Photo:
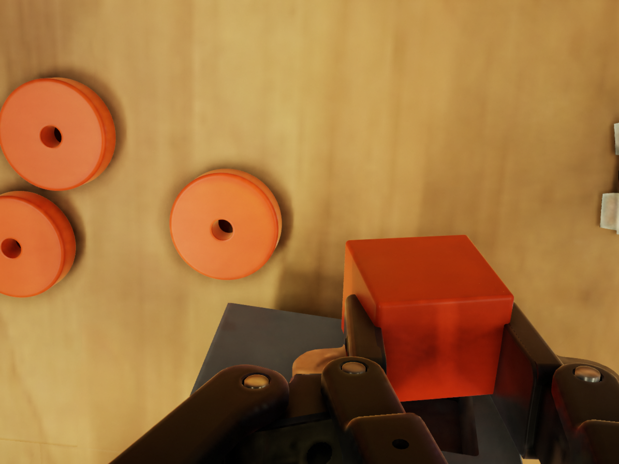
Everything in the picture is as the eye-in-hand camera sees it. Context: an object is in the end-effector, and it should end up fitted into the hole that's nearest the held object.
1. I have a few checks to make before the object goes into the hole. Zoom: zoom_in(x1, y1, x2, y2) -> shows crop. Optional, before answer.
zoom_in(270, 154, 580, 464)
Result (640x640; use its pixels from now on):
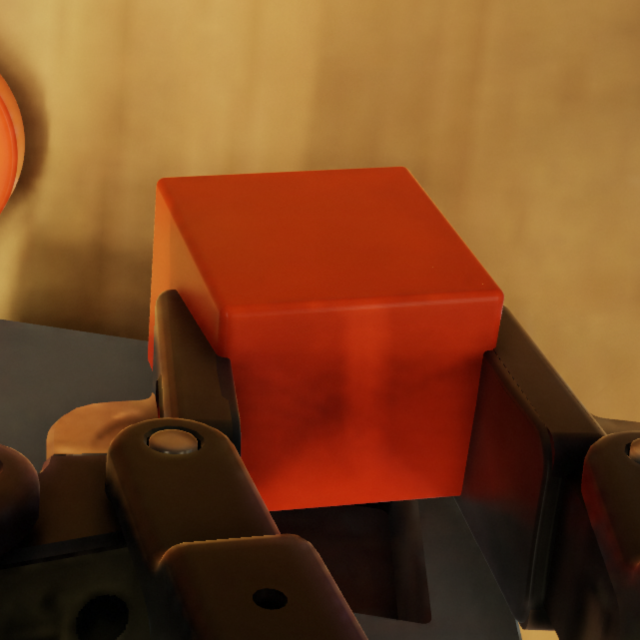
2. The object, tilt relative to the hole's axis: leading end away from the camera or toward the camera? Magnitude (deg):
1.2° toward
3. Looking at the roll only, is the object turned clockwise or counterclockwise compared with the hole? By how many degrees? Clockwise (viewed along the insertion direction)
15.1° counterclockwise
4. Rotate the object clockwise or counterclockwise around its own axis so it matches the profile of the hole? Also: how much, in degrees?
15.1° clockwise
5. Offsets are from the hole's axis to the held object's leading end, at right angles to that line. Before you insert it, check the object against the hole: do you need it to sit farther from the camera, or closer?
Closer
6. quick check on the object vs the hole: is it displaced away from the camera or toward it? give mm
away from the camera, 4.0 mm
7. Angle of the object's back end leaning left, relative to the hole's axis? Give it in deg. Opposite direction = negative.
4.8
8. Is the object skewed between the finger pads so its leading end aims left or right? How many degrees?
0.2° right
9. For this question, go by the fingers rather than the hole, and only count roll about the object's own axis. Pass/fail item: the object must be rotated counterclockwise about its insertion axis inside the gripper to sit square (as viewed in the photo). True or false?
False
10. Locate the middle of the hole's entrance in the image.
(281, 498)
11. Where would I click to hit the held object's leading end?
(300, 423)
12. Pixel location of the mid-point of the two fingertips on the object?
(324, 364)
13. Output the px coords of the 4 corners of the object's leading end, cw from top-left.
(146, 359), (381, 343), (478, 497), (200, 521)
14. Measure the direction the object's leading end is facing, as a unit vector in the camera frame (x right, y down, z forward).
[-0.02, 0.90, 0.43]
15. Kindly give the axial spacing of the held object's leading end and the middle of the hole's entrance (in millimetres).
9.3
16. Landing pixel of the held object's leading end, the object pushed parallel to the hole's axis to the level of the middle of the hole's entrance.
(287, 479)
